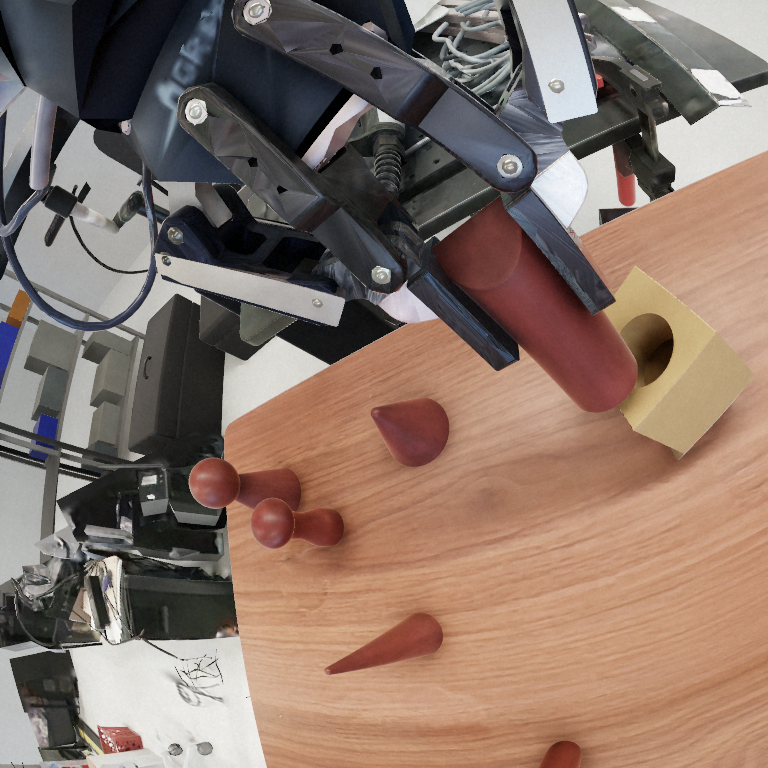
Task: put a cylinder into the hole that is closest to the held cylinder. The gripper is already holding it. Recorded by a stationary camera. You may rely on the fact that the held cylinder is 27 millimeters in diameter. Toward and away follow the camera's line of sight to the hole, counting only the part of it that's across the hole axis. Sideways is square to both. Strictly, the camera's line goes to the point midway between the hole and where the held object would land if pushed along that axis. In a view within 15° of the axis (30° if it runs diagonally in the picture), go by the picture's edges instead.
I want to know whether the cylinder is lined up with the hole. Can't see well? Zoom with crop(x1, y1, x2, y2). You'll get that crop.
crop(300, 200, 700, 600)
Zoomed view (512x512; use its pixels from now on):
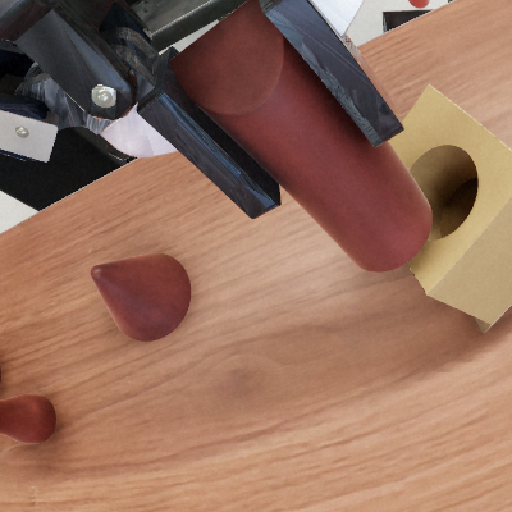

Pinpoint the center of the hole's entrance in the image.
(436, 191)

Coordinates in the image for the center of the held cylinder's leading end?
(388, 228)

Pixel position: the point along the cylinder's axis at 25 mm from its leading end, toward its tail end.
(346, 175)

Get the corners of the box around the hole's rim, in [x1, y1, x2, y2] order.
[399, 145, 478, 240]

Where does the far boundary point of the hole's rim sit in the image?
(406, 175)

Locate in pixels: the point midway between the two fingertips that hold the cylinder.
(322, 151)

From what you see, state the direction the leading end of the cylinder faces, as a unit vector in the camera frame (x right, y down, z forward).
[0.75, 0.51, 0.43]

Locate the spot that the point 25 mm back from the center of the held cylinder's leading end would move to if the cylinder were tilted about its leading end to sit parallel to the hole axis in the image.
(326, 196)

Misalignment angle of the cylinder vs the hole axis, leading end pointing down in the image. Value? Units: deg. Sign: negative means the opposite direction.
16.3

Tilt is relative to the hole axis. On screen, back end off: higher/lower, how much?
Higher, 16.3°

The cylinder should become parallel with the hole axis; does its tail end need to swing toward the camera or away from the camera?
away

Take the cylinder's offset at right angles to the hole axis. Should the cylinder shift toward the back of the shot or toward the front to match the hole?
Toward the front

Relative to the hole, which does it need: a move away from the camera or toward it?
toward
